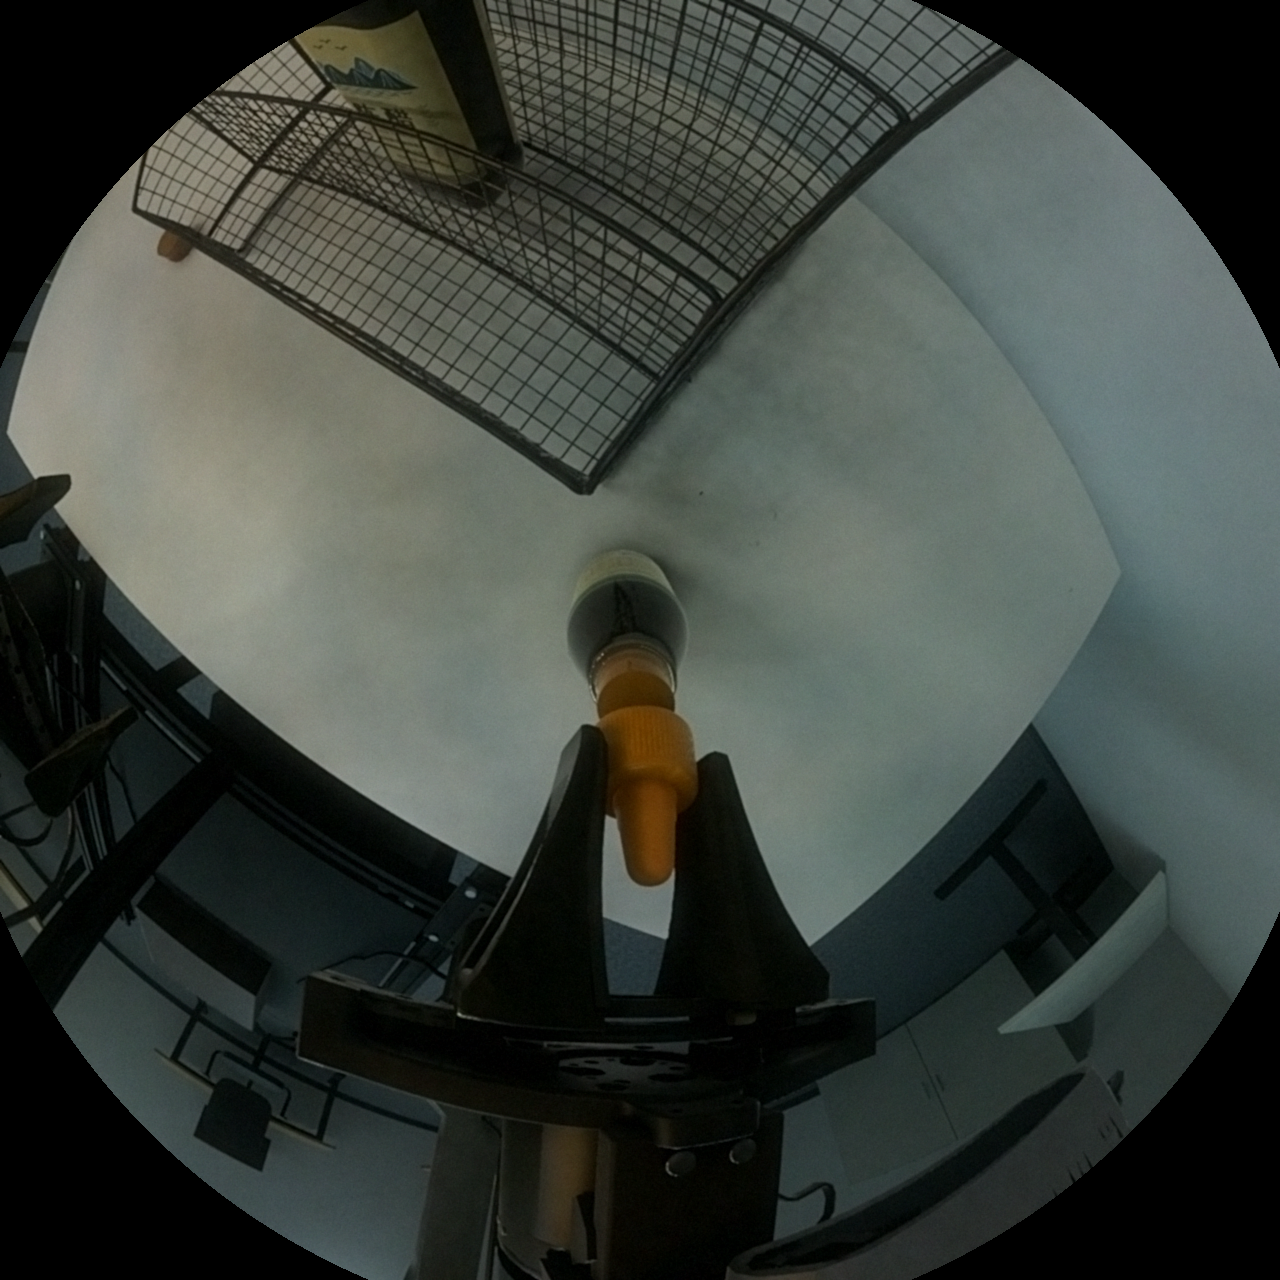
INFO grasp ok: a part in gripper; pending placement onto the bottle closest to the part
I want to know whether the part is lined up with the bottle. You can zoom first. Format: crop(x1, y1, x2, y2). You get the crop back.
crop(460, 580, 780, 900)
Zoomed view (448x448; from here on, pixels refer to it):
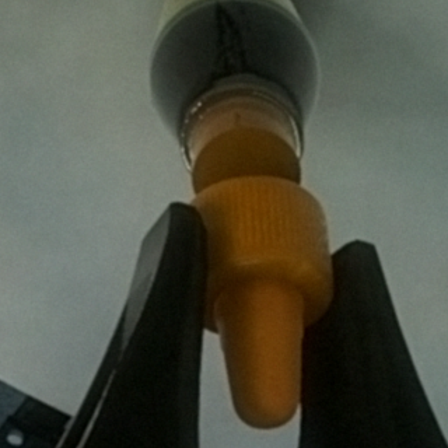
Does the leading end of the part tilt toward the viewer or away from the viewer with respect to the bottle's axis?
toward
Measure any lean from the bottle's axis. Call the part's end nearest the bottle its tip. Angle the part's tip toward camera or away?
away
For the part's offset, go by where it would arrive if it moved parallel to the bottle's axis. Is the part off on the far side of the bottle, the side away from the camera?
Yes
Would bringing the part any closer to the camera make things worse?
No
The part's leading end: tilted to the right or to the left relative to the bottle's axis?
right
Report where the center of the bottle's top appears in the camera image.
[246, 178]
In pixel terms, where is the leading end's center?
[252, 226]
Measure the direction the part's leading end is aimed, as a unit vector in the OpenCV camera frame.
[-0.06, -0.61, 0.79]
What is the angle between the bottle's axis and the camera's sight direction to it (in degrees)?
28°
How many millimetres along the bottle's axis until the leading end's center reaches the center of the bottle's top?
13.6 mm
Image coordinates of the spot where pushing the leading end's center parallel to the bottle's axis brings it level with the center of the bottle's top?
[248, 195]
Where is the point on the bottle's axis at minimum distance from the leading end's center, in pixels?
[250, 208]
